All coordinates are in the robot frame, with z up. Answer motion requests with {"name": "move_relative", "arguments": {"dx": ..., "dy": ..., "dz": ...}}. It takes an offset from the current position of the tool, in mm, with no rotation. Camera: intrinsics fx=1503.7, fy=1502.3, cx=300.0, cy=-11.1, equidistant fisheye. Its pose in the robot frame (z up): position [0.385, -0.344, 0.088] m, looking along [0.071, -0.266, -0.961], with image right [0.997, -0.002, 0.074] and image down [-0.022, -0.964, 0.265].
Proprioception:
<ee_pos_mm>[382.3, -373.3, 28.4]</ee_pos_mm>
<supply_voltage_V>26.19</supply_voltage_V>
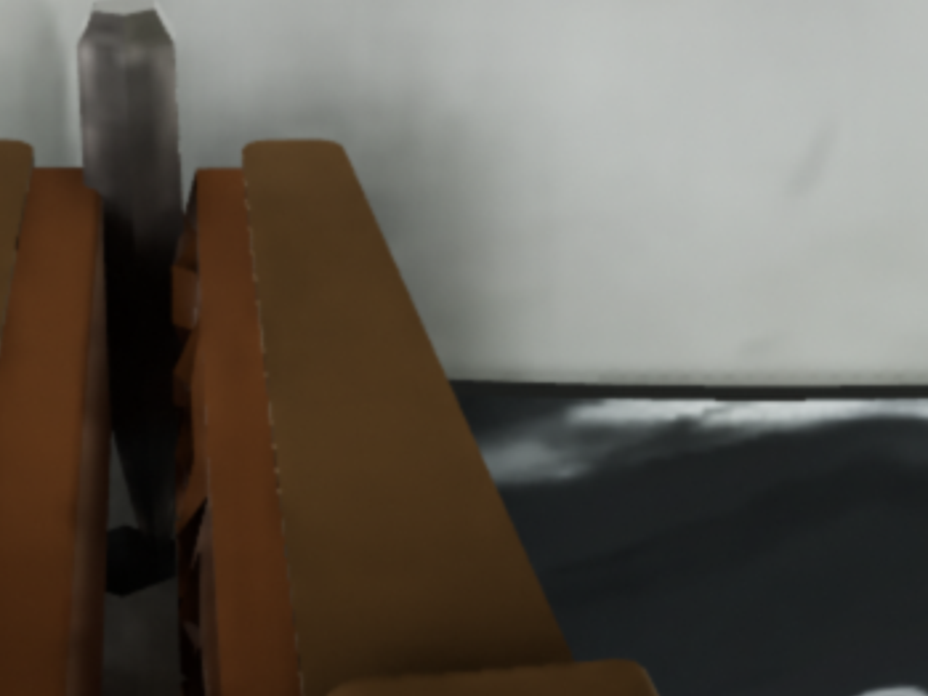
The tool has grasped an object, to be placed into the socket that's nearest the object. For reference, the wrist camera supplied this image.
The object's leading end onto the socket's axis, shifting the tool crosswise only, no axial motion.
{"name": "move_relative", "arguments": {"dx": -1.6, "dy": 0.0, "dz": 0.1}}

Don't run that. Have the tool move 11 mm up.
{"name": "move_relative", "arguments": {"dx": 0.0, "dy": 0.0, "dz": 11.0}}
